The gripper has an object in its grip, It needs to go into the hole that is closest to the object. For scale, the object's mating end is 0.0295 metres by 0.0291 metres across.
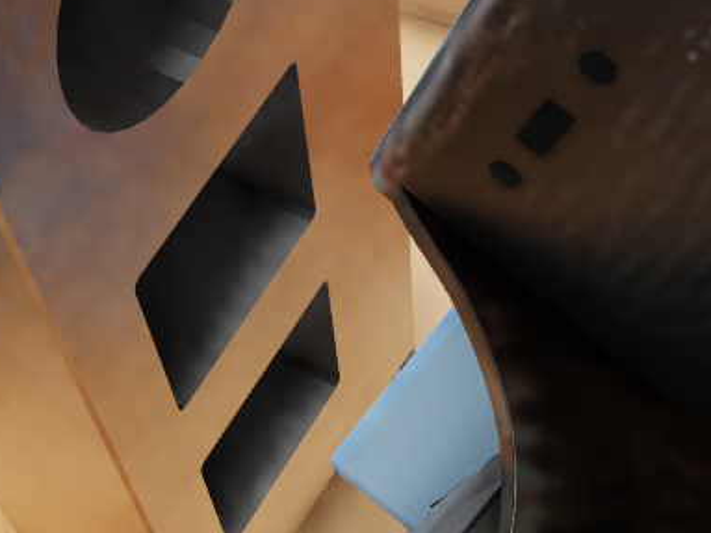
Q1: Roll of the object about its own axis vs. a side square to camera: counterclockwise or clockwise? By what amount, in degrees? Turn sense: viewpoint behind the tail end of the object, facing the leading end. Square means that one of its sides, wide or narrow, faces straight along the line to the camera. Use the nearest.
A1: clockwise, 3.3°
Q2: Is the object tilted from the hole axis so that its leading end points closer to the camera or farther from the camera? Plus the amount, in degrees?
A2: closer, 9.3°
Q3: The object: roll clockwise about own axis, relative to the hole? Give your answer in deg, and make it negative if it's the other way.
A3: -17.8
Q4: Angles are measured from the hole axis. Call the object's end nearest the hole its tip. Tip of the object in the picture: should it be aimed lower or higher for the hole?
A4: lower
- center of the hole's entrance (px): [234, 245]
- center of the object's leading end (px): [421, 357]
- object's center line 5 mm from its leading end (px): [461, 387]
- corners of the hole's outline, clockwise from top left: [295, 58], [317, 213], [179, 415], [132, 285]
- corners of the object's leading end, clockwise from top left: [515, 225], [503, 268], [343, 467], [325, 462]
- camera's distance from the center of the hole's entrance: 17.2 cm
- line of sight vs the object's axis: 86.6°
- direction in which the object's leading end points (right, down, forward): [-0.74, -0.60, 0.31]
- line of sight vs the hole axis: 69.3°
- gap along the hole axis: 24.1 mm
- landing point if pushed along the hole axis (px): [227, 262]
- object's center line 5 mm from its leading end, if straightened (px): [465, 379]
